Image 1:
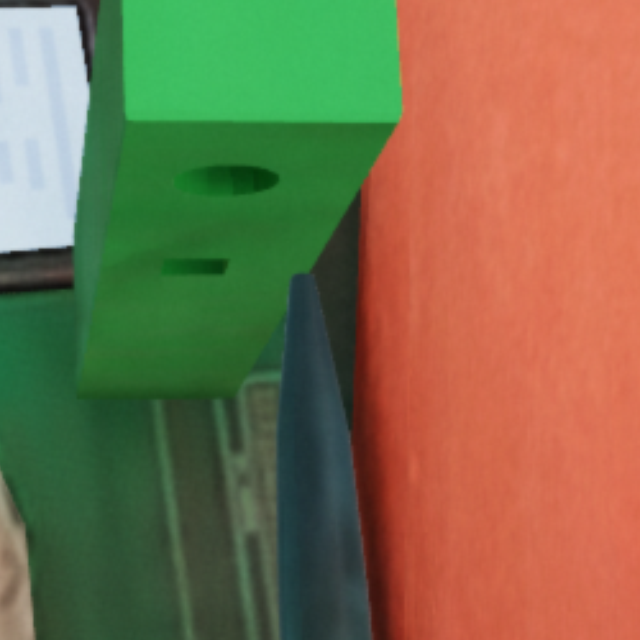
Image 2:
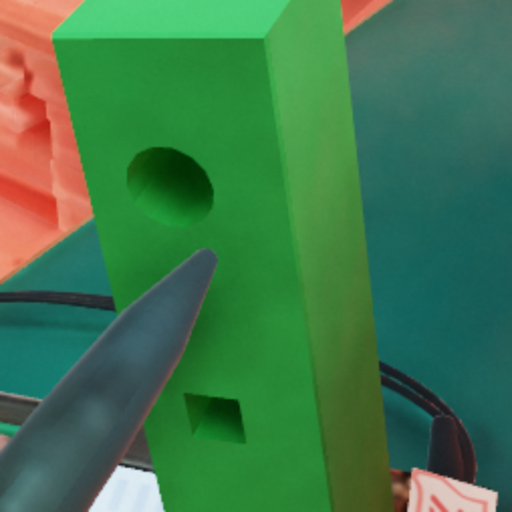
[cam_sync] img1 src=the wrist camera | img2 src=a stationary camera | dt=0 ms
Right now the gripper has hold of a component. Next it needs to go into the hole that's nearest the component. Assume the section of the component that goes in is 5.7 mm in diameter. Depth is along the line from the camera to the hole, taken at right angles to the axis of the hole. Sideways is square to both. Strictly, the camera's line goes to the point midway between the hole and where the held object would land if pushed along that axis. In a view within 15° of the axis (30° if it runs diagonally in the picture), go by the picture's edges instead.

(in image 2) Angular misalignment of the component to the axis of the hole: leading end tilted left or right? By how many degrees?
Right, 3°
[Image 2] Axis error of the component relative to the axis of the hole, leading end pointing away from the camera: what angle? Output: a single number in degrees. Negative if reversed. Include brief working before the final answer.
If it were straight, the component would be seen about 41° from end-on
It's seen about 36° from end-on
Its back end leans 41 - 36 = 5° towards the camera, so its leading end points away from the camera
Answer: 5
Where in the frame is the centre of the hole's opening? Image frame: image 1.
(226, 181)
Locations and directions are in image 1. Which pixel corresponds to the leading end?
(302, 274)
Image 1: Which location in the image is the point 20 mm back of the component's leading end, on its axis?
(318, 531)
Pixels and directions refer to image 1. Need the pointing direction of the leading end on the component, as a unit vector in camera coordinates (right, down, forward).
[-0.08, -0.94, 0.33]
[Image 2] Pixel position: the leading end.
(208, 256)
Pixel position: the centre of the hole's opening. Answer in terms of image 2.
(169, 187)
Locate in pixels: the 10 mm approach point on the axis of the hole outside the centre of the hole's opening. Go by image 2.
(125, 252)
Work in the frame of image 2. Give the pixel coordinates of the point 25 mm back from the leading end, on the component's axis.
(75, 437)
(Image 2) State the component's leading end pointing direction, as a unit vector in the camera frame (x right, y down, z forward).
[0.40, -0.44, 0.81]
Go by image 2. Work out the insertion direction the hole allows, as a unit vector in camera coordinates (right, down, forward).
[0.38, -0.53, 0.76]
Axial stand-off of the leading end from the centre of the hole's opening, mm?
6.9 mm
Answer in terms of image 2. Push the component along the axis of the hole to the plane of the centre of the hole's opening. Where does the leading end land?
(235, 211)
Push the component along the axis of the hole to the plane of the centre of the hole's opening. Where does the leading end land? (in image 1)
(298, 188)
